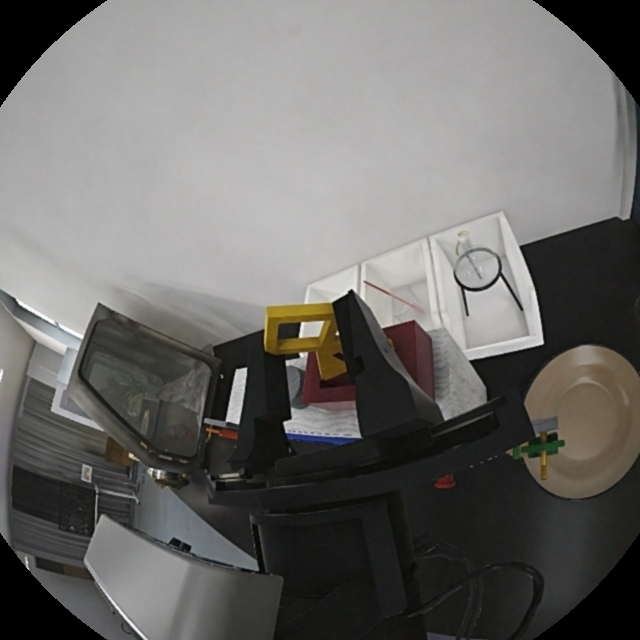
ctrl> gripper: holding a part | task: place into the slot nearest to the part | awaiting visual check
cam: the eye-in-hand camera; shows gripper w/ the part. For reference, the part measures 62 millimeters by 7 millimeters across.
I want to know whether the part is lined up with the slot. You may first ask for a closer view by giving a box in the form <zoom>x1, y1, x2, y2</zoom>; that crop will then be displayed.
<zoom>220, 240, 470, 490</zoom>
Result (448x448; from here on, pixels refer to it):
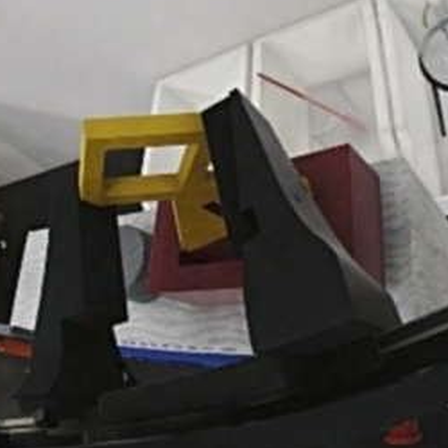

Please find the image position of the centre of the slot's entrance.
x=232, y=252

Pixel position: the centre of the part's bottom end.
x=247, y=218

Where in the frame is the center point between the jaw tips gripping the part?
x=153, y=161

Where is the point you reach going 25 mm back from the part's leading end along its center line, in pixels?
x=219, y=203

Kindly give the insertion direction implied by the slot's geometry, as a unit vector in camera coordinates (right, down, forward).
[0.66, 0.41, 0.64]

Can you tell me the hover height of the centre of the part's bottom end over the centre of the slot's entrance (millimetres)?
4.6 mm

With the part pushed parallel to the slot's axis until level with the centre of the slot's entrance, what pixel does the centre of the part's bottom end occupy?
x=253, y=221

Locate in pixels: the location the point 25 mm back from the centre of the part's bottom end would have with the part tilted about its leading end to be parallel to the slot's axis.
x=212, y=199

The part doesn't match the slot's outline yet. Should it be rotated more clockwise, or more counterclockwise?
It should be rotated more clockwise.

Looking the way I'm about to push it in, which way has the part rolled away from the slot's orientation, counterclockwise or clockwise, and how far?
Counterclockwise, 17°.

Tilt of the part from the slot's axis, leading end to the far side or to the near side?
far side

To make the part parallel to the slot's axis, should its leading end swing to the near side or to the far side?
near side
